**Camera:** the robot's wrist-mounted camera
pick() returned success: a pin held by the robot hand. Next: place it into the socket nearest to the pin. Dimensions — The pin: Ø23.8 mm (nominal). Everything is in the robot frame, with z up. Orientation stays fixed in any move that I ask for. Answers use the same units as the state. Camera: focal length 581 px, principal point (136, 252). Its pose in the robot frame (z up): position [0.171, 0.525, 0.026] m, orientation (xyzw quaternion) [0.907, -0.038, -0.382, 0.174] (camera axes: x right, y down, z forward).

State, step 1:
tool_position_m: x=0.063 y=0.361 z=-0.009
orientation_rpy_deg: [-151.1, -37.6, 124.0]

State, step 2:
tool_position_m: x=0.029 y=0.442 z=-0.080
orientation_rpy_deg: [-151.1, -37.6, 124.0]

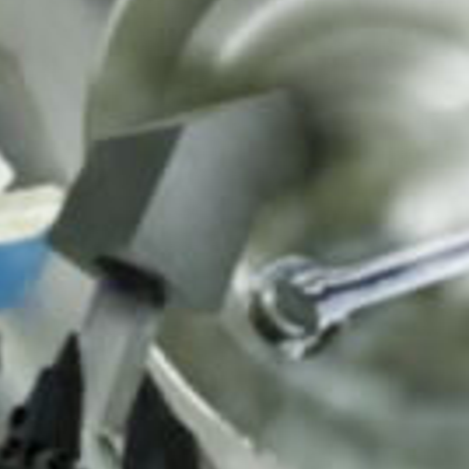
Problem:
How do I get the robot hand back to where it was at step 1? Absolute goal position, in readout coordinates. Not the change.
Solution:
x=0.063 y=0.361 z=-0.009

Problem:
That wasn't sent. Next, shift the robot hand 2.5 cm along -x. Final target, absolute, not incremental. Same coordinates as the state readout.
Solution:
x=0.004 y=0.442 z=-0.080
